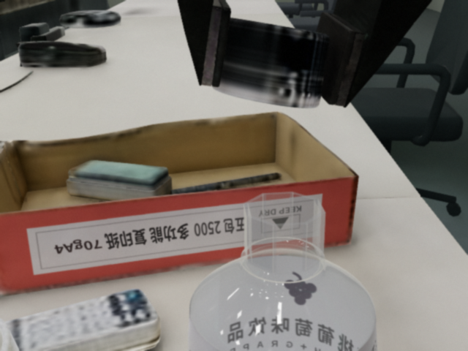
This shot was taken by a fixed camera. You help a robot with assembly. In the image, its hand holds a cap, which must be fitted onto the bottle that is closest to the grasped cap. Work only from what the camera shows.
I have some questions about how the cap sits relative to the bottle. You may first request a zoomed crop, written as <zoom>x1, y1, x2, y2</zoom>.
<zoom>120, 0, 410, 290</zoom>
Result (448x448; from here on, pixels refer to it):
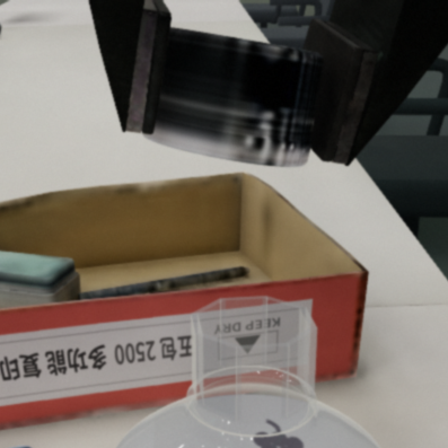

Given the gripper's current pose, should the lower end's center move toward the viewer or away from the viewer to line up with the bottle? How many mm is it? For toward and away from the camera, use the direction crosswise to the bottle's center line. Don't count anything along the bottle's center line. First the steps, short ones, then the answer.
Lower end at (224, 149), bottle at (252, 319)
Gap along the axis ≈ 36.1 mm
Pushed straight on, it lands at (224, 321)
Its miss has a component of 1.8 px toward the viewer
Scale that way ≈ 2.11 px/mm
Offset = 1.8 / 2.11 = 0.9 mm
Answer: 0.9 mm away

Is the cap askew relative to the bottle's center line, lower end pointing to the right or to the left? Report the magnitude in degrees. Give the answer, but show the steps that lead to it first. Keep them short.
Lower end at (224, 149)
20 mm back along its center line: (244, 41)
If it were straight, that would be at (224, 40)
The difference has a component of 19.7 px to the right
At about 5.52 px/mm, that's 19.7 / 5.52 = 3.6 mm
Its rear end leans asin(3.6 / 20) = 10° that way, so its lower end points to the left
Answer: 10 deg left

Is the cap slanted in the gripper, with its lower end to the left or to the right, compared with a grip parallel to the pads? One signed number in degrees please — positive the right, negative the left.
-1

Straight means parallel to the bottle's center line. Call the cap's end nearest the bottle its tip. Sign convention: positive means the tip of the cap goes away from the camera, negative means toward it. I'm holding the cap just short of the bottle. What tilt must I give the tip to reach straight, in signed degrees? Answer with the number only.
8

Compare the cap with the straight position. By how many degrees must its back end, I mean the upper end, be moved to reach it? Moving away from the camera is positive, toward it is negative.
-8°
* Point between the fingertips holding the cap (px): (224, 126)
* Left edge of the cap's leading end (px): (141, 134)
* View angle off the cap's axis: 84 deg
